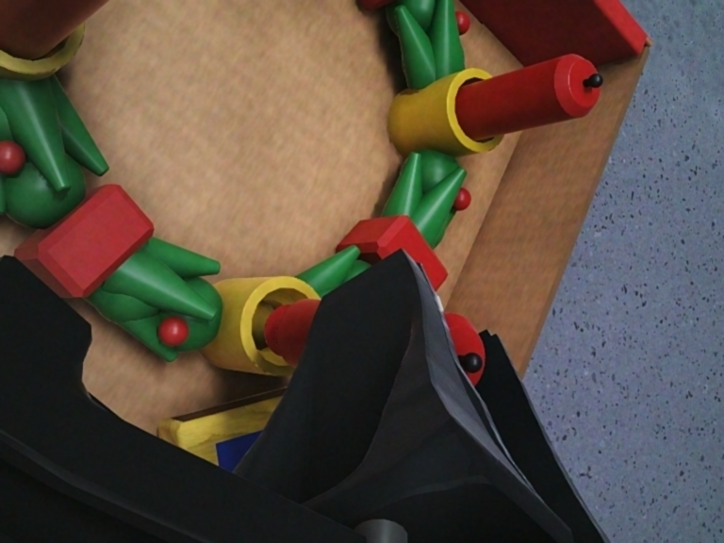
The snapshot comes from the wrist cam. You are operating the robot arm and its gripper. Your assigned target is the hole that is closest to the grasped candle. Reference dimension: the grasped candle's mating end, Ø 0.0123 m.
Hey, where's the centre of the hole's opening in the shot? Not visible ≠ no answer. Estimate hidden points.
[285, 326]
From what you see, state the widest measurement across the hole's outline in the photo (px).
78 px
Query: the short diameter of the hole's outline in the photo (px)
67 px
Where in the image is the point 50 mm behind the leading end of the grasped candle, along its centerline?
[419, 353]
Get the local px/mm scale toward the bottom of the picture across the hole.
4.2
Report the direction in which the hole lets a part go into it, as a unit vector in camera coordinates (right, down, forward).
[-0.58, 0.03, 0.81]
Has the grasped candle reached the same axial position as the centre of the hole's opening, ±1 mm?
no
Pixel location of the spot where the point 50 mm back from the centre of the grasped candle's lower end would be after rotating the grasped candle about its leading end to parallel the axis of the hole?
[422, 338]
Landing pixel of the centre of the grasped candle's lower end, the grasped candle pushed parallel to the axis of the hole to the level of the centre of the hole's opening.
[275, 329]
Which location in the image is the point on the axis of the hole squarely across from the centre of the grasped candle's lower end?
[295, 327]
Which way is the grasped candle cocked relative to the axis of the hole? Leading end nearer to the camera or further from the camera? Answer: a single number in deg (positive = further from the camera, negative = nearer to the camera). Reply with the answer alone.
0
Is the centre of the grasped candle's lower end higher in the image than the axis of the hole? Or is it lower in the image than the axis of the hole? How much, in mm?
lower, 0.9 mm
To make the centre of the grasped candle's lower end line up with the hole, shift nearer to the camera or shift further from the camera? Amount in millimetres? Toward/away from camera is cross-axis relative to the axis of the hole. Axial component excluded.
further, 2.8 mm
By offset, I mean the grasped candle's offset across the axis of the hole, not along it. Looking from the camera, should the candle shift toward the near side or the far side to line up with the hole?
Far side
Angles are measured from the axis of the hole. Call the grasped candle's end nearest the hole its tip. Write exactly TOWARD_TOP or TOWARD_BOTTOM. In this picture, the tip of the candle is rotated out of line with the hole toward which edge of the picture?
TOWARD_TOP
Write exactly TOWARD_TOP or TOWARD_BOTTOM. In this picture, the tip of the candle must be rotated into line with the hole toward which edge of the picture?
TOWARD_BOTTOM
